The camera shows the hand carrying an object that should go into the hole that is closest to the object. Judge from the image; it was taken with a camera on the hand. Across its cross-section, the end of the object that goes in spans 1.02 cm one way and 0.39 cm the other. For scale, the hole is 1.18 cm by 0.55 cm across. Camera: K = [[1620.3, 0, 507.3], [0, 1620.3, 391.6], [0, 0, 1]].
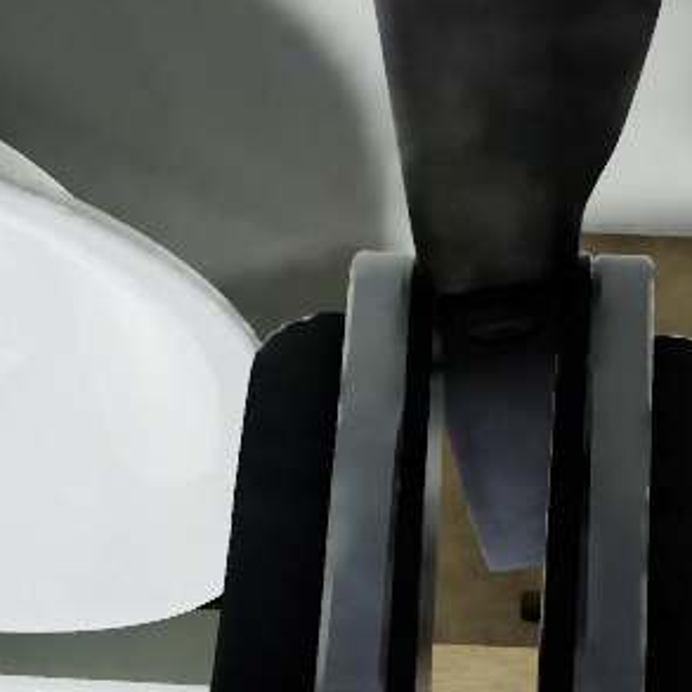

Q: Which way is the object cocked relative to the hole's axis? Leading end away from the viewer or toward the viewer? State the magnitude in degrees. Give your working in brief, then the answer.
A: If it were straight, the object would be seen about 21° from end-on
It's seen about 10° from end-on
Its tail end leans 21 - 10 = 11° toward the viewer, so its leading end points away from the viewer
Final answer: 11 degrees away
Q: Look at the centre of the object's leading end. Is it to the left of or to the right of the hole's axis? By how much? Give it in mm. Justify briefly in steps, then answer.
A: Leading end at [518, 557], hole at [558, 609]
Gap along the axis ≈ 18.2 mm
Pushed straight in, it lands at [516, 600]
Its miss has a component of 42.6 px to the left
Scale that way ≈ 6.5 px/mm
Offset = 42.6 / 6.5 = 6.6 mm
Final answer: 6.6 mm left
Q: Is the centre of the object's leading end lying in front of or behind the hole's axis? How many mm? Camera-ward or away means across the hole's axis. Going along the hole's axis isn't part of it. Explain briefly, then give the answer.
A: Leading end at [518, 557], hole at [558, 609]
Gap along the axis ≈ 18.2 mm
Pushed straight in, it lands at [516, 600]
Its miss has a component of 5.0 px away from the viewer
Scale that way ≈ 6.18 px/mm
Offset = 5.0 / 6.18 = 0.8 mm
Final answer: 0.8 mm behind
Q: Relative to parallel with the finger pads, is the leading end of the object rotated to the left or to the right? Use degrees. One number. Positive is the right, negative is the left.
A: 1
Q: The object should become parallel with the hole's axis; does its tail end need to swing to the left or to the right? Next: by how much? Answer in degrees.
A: 1 degree right
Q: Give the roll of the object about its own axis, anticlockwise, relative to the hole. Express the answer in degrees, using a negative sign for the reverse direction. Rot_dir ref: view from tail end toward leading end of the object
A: 12
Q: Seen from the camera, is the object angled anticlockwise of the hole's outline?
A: Yes
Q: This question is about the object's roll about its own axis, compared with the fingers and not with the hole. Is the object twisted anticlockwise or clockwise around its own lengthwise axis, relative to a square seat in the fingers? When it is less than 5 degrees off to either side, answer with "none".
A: Anticlockwise
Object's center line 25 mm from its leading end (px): [516, 522]
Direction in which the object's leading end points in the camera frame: [0.02, 0.28, 0.96]
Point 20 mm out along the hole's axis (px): [564, 562]
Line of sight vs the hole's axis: 19 degrees
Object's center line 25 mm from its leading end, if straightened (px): [522, 489]
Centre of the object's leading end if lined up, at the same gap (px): [563, 567]
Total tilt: 11 degrees
